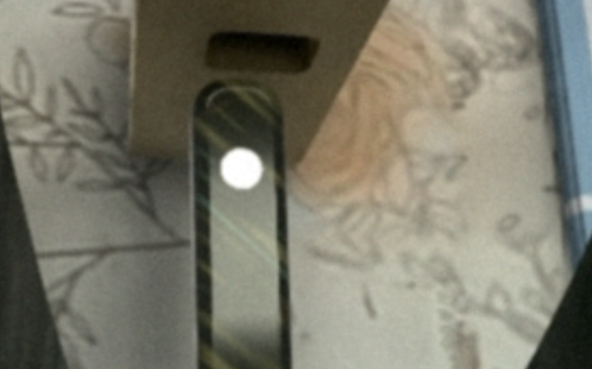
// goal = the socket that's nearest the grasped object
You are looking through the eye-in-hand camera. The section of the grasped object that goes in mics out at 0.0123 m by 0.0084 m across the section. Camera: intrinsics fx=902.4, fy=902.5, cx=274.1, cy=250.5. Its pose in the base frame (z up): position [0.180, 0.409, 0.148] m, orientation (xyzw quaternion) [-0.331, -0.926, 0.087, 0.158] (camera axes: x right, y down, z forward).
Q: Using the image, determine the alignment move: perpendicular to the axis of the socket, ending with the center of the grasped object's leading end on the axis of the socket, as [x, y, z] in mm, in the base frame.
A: [-2.3, 1.9, 3.3]
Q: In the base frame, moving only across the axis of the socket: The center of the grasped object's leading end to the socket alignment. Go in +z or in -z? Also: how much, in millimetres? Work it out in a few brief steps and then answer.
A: Move right ≈ 3.6 mm, along [-0.75, 0.62, 0.22]
Move away from the camera ≈ -2.6 mm, along [-0.17, 0.14, -0.98]
z: 3.6 × 0.22 + -2.6 × -0.98 = 3.3 mm
Final answer: +z, 3.3 mm
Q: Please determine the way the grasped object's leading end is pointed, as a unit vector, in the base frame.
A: [-0.62, -0.78, 0.06]
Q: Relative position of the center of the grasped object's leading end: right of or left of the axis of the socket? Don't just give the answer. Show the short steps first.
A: Leading end at (235, 86), socket at (261, 53)
Gap along the axis ≈ 3.5 mm
Pushed straight in, it lands at (234, 63)
Its miss has a component of 26.6 px left
Scale that way ≈ 7.33 px/mm
Offset = 26.6 / 7.33 = 3.6 mm
Final answer: left
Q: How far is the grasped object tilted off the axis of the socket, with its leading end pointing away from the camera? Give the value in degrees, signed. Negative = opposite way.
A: -4
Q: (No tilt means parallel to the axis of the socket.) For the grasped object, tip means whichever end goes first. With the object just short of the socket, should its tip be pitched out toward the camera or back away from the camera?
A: Back away from the camera
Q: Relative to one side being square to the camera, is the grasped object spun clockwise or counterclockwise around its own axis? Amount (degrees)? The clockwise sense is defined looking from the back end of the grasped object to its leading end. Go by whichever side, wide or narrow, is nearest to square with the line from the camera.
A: clockwise, 7°
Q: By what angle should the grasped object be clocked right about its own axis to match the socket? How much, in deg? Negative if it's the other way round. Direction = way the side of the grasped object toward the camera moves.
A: 1
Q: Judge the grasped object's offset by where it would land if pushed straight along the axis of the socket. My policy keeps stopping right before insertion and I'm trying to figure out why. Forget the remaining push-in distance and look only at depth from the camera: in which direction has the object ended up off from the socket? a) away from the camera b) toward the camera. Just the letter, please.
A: a
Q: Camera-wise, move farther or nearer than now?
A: Nearer
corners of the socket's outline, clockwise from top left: (210, 29), (323, 36), (306, 74), (202, 69)
